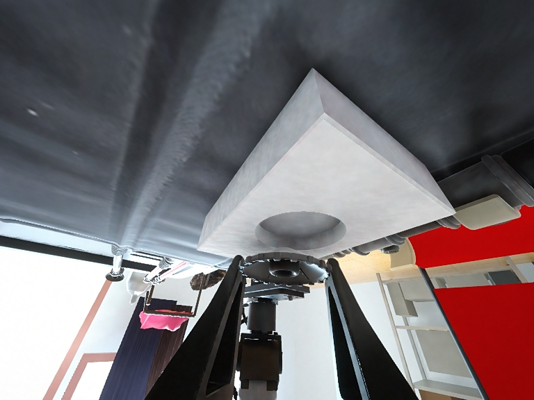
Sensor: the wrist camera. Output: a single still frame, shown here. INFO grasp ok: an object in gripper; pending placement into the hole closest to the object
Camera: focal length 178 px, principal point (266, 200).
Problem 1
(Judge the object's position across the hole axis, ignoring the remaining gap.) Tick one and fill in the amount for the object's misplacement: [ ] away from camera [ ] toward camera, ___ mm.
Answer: Away from camera, 21 mm
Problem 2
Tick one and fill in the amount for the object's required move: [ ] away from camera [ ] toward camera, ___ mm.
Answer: Toward camera, 21 mm
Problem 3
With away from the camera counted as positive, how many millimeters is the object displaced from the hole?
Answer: 21 mm
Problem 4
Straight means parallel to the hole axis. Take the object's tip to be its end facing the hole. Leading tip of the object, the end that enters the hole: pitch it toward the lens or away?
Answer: Toward the lens
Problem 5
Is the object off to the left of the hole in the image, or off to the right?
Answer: It's off to the left.
